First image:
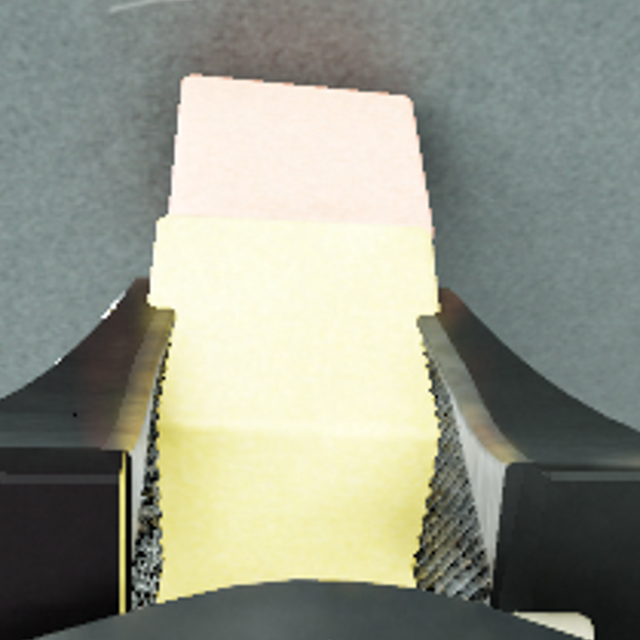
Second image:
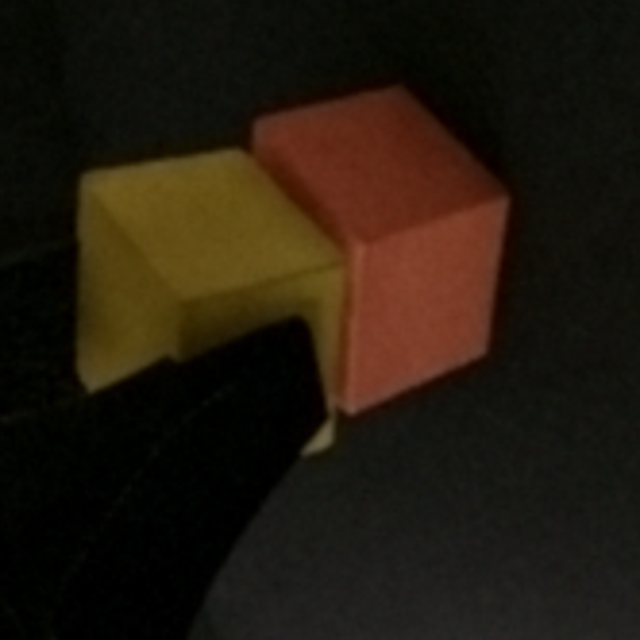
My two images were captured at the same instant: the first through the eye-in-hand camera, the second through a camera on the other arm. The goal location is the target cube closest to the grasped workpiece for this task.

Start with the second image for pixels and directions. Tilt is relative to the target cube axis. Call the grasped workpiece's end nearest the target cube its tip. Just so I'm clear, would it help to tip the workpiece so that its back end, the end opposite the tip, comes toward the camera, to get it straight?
No
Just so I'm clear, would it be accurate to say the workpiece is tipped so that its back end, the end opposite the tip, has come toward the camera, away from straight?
Yes
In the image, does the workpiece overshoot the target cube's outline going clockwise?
No.
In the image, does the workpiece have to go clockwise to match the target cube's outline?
Yes.
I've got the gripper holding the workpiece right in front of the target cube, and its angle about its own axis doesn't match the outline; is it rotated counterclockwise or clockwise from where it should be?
It's rotated 4° counterclockwise from where it should be.
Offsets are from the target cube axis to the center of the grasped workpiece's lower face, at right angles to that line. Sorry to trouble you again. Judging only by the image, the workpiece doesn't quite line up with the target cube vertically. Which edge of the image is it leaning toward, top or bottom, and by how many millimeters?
Bottom, 3.2 mm
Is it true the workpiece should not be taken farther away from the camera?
Yes
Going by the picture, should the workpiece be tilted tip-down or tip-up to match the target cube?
tip-up
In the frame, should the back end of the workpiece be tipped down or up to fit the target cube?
down
